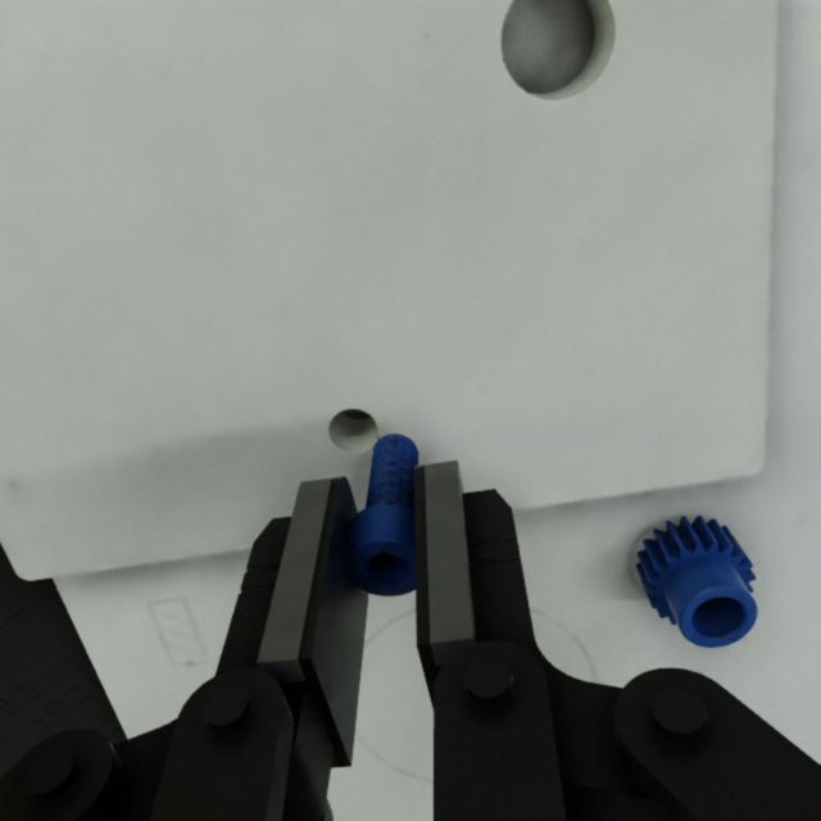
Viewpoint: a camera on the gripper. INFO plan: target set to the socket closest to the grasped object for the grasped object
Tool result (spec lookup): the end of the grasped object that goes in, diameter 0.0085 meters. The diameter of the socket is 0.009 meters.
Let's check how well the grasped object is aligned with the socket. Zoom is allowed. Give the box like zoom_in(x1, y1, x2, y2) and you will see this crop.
zoom_in(280, 360, 490, 570)
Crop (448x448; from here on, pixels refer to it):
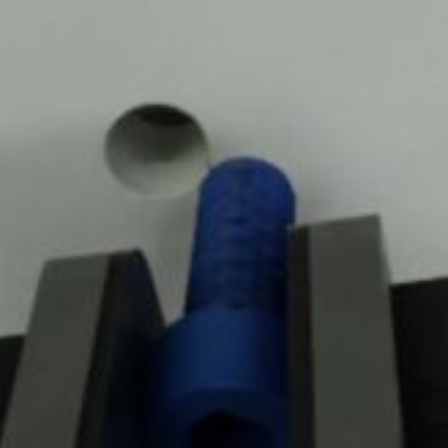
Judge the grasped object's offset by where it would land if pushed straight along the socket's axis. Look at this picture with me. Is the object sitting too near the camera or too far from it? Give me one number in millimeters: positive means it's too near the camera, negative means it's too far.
-0.6 mm
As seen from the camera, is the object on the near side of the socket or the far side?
far
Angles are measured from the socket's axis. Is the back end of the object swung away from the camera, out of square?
Yes
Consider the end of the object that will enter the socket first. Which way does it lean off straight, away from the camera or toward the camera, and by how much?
Toward the camera, 12.0°
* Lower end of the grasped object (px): (247, 194)
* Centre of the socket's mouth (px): (156, 152)
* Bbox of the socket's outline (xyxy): [106, 106, 207, 198]
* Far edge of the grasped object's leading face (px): (243, 231)
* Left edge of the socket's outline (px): (105, 147)
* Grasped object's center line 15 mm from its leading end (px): (239, 321)
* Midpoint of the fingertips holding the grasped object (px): (234, 393)
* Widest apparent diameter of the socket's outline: 103 px
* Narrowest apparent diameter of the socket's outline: 92 px
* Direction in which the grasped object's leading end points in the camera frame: [0.03, -0.61, 0.79]
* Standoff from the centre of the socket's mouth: 4.9 mm
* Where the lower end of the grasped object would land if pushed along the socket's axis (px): (248, 167)
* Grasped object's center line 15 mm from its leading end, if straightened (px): (244, 289)
